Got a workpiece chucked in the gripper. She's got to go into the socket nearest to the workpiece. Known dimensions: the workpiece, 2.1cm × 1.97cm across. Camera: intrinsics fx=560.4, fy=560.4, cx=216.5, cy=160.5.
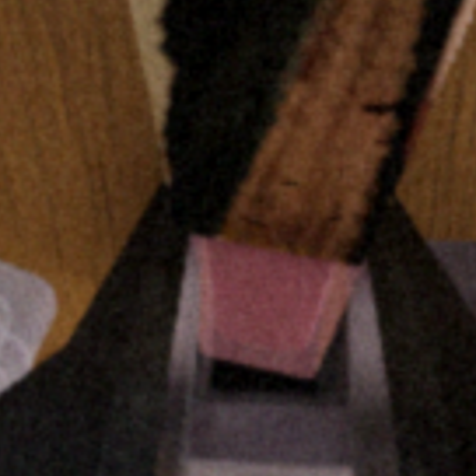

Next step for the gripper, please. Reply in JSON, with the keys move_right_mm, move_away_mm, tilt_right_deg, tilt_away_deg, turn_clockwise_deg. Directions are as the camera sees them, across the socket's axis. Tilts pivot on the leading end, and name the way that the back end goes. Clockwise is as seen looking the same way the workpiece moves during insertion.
{"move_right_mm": 0.4, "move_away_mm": 0.0, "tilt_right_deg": 0, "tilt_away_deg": 1, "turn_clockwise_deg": -10}
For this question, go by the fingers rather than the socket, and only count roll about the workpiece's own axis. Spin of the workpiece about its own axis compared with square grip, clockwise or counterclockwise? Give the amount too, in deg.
Clockwise, 10°
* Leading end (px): (266, 309)
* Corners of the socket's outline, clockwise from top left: (208, 259), (327, 262), (337, 395), (200, 390)
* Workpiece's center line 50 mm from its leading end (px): (285, 146)
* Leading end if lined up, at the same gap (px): (268, 309)
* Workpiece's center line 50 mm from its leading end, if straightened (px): (281, 137)
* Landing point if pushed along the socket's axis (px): (265, 322)
